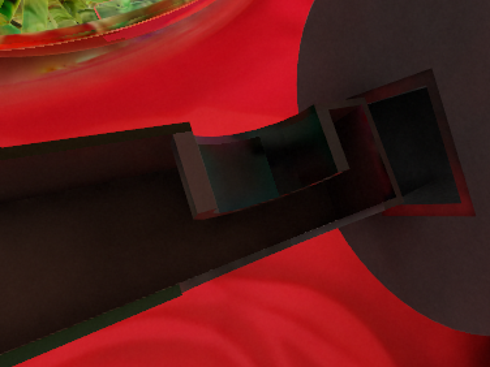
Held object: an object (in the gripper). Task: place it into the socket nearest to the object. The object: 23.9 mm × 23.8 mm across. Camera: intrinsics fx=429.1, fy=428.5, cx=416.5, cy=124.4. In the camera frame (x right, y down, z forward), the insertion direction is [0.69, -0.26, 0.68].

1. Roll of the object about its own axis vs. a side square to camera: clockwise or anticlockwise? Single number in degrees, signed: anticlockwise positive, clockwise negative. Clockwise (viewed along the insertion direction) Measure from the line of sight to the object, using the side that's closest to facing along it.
7.2
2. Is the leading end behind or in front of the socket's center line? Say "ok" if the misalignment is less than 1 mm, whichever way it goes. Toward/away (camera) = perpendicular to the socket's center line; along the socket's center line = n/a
Behind
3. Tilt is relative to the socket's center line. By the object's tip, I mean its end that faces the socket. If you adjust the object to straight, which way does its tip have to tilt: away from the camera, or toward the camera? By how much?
Toward the camera, 5.3 degrees
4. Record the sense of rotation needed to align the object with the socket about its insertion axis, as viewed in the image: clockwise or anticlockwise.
clockwise
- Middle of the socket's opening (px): (404, 151)
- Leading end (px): (352, 165)
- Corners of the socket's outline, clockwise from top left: (355, 107), (426, 85), (461, 203), (386, 205)
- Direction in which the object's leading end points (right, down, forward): [0.66, -0.15, 0.74]
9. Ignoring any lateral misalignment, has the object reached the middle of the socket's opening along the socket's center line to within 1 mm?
No
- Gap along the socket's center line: 7 mm
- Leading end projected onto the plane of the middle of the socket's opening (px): (375, 155)
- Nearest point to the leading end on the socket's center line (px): (380, 161)
